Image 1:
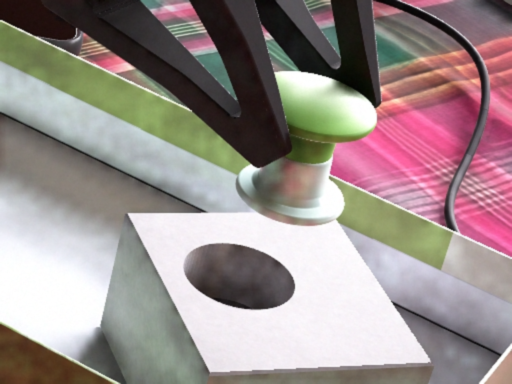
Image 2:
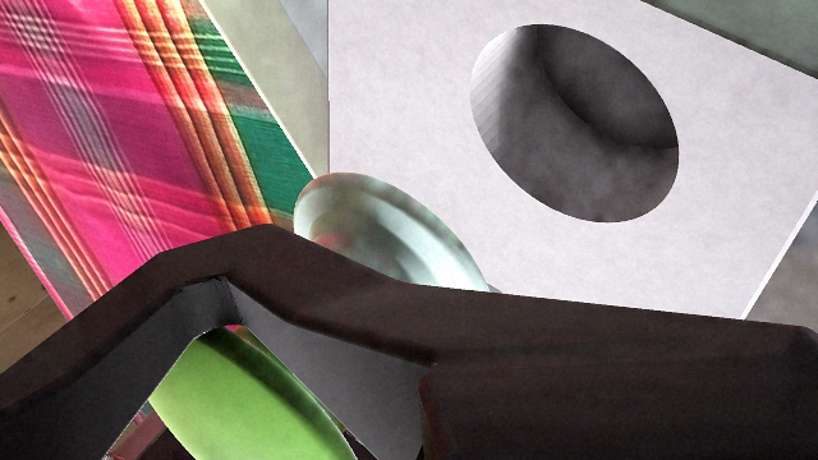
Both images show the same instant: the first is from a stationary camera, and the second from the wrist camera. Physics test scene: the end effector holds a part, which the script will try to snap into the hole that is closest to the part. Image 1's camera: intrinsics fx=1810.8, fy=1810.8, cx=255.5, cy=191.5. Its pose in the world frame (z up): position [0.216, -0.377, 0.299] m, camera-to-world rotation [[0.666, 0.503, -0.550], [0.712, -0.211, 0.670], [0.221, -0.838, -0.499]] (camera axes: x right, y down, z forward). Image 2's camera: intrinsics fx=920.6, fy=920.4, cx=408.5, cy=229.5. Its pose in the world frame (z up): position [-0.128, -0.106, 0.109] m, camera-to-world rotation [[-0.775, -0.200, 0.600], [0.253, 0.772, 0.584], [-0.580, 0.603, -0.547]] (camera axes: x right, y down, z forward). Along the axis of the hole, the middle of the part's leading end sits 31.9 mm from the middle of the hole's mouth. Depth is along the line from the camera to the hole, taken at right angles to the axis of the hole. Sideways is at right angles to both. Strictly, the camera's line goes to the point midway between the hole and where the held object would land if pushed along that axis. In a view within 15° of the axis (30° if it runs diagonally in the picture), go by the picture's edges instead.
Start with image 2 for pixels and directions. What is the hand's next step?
Shift the part 0.0047 m right and 0.0072 m closer to the camera. Then push it straight in.
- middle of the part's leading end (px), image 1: [289, 196]
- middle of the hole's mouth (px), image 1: [239, 275]
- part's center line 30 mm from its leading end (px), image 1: [313, 103]
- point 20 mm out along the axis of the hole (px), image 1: [254, 218]
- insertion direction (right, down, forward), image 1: [-0.22, 0.84, 0.50]
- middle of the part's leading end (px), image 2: [394, 266]
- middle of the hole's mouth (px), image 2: [567, 129]
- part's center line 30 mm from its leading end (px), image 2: [238, 434]
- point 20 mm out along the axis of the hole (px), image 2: [493, 212]
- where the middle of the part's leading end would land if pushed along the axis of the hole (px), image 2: [520, 133]
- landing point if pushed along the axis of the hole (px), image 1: [263, 289]
